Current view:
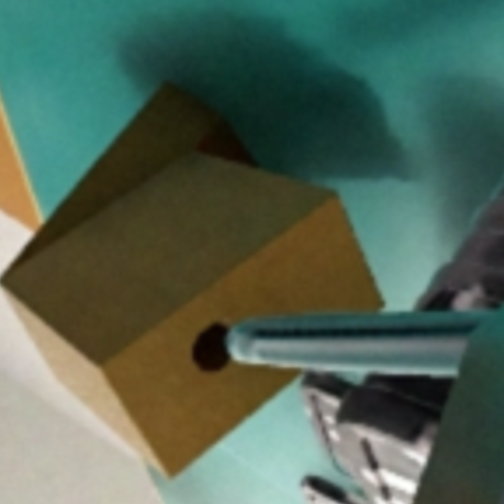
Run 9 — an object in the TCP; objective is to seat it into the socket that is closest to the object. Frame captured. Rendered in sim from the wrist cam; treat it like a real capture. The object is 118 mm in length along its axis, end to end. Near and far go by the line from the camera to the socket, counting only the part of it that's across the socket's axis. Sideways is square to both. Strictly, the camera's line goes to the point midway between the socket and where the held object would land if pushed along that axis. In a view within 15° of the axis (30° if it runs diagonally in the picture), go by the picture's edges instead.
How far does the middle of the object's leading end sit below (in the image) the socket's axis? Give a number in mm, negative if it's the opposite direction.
-3

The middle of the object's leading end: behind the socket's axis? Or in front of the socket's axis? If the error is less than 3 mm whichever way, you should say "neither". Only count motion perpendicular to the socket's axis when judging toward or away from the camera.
In front

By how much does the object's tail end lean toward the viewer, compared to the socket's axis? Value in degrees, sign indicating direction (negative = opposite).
+9

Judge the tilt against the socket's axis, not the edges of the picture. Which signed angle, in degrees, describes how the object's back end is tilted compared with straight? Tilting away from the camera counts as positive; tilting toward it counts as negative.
-9°

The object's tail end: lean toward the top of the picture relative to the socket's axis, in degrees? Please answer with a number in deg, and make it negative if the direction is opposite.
+13

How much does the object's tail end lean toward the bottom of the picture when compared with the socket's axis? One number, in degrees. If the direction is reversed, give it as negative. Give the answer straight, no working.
-13

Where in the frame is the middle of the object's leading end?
(240, 337)

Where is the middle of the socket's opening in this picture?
(215, 345)

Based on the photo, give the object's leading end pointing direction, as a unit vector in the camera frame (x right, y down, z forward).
[-0.69, 0.15, 0.71]

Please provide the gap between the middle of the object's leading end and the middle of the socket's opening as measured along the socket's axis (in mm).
10

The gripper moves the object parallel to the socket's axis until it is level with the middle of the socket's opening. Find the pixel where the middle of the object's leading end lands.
(206, 318)
